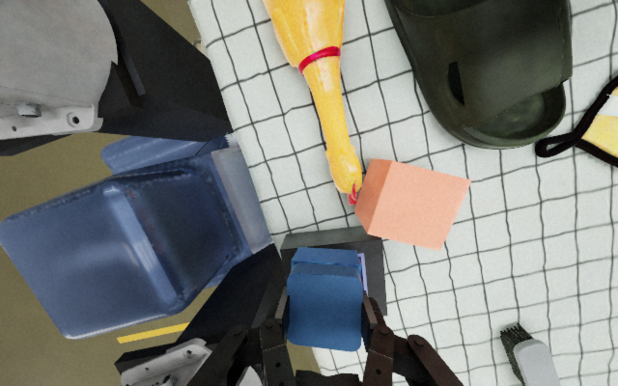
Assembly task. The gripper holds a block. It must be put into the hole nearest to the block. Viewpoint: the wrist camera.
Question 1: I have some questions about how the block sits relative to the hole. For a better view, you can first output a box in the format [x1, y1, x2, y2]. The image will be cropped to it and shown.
[240, 200, 390, 350]
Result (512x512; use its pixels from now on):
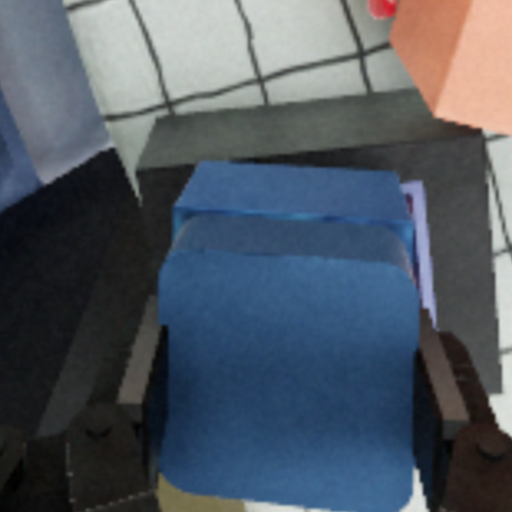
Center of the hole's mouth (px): (322, 289)
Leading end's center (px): (295, 261)
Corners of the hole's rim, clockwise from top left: (212, 212), (412, 192), (428, 364), (240, 379)
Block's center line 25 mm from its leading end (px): (290, 304)
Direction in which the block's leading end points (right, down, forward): [0.14, -0.04, 0.99]
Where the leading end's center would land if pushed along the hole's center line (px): (293, 243)
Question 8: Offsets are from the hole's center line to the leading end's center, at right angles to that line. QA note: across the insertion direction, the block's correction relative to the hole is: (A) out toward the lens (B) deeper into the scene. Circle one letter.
B
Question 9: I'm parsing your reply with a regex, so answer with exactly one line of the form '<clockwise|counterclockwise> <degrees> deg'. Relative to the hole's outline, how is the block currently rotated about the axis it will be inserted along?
clockwise 8 deg
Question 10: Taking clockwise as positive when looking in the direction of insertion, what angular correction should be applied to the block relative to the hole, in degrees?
-8°
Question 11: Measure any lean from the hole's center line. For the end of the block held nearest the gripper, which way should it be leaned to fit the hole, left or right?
right
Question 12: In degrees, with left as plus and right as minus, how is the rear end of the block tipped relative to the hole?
+4°
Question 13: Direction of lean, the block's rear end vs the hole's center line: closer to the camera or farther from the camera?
Closer
